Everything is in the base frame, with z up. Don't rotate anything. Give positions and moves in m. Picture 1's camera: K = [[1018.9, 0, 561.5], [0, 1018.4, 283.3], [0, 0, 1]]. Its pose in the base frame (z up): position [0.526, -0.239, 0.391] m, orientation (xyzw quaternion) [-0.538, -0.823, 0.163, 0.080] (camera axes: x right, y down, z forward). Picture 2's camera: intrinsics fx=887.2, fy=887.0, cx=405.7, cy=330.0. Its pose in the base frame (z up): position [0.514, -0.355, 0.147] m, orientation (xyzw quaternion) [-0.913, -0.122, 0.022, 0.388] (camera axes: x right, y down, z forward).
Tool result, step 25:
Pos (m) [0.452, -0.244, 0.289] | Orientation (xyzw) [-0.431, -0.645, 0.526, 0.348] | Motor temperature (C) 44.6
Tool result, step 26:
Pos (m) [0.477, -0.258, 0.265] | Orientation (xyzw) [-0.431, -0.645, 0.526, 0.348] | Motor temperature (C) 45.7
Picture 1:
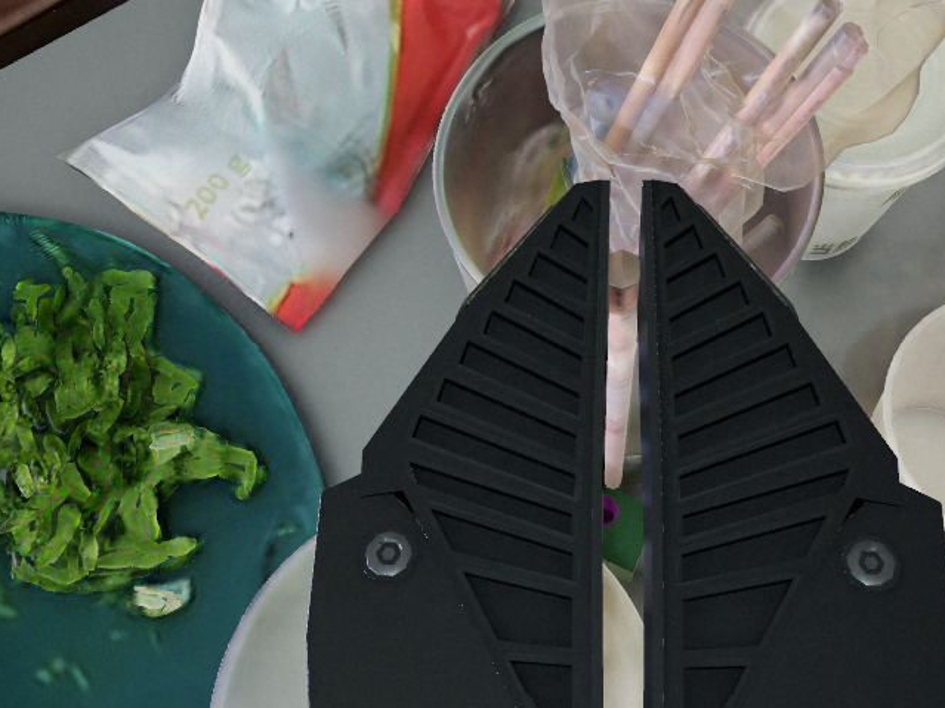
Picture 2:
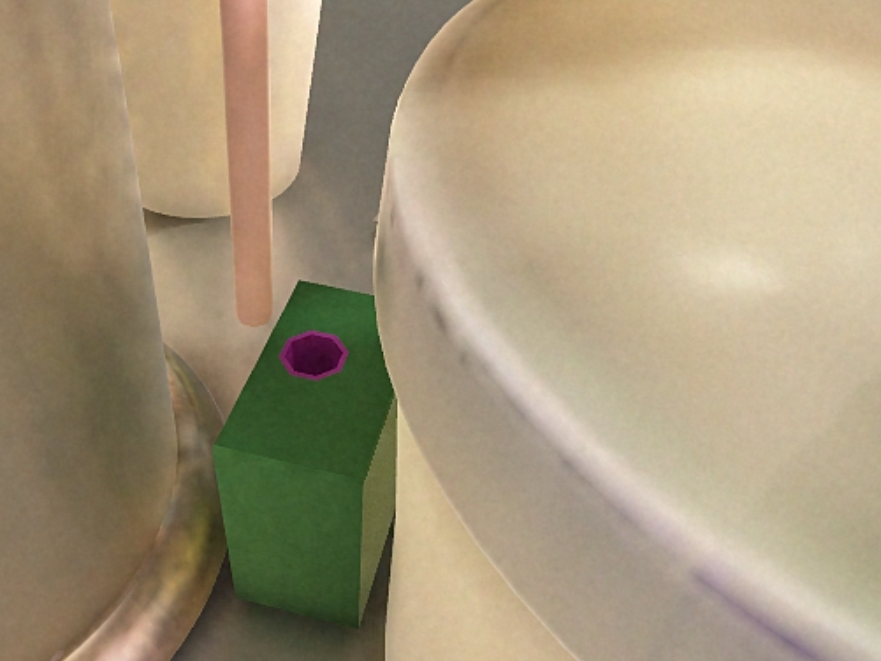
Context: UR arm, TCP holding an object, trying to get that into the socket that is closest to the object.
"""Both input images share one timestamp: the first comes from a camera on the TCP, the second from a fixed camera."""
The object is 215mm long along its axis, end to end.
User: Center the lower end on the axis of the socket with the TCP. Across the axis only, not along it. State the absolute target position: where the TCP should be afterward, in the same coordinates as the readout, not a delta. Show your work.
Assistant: Now at [0.477, -0.258, 0.265]
Move by [0.010, 0.000, 0.000]
x: 0.477 + 0.010 = 0.487
y: -0.258 + 0.000 = -0.258
z: 0.265 + 0.000 = 0.265
=> [0.487, -0.258, 0.265]
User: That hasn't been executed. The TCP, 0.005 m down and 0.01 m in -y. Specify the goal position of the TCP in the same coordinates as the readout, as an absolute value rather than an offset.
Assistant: [0.477, -0.268, 0.260]
